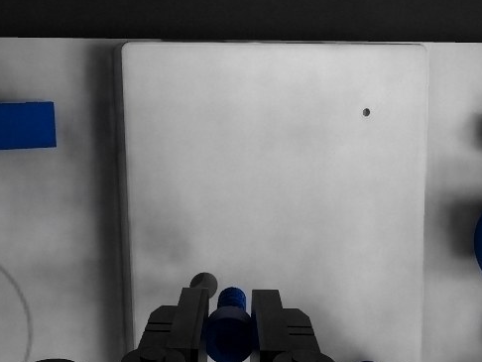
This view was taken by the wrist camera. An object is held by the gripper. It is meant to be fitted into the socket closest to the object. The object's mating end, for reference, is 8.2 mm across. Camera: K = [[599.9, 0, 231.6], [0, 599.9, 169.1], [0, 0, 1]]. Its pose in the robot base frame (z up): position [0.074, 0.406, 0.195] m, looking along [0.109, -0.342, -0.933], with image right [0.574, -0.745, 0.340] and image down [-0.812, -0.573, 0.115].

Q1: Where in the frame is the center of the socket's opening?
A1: (203, 286)

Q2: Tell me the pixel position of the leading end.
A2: (232, 300)

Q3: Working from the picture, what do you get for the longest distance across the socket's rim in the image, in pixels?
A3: 29 px

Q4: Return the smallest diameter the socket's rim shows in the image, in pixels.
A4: 26 px

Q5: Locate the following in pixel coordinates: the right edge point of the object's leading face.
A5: (246, 300)

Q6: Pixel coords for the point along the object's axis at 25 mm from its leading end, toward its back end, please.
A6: (229, 336)

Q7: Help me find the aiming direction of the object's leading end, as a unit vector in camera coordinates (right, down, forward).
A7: [0.03, -0.16, 0.99]

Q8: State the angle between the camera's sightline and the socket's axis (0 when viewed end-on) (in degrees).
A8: 25°

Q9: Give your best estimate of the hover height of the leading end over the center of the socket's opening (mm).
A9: 14.4 mm

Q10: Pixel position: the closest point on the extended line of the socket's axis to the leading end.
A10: (218, 301)

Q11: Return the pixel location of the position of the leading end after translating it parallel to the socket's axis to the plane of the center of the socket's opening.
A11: (216, 285)

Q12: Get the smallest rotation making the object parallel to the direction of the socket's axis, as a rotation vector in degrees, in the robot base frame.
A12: [16, 15, 0]

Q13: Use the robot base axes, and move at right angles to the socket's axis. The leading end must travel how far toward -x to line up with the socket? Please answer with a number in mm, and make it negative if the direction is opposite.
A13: 2.5

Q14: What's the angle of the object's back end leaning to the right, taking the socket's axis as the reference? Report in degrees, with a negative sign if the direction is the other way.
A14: -22

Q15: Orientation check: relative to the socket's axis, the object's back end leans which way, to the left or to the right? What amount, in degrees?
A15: Left, 22°

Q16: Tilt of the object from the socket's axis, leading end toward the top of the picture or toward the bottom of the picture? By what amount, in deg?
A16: Up, 2°

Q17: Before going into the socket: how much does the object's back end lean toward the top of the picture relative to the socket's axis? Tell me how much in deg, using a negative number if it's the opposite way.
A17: -2

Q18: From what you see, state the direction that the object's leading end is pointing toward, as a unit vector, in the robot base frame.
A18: [0.25, -0.27, -0.93]

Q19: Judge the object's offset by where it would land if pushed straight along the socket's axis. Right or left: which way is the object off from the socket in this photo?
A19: It's off to the right.

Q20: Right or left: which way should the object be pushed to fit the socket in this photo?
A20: It should be pushed to the left.
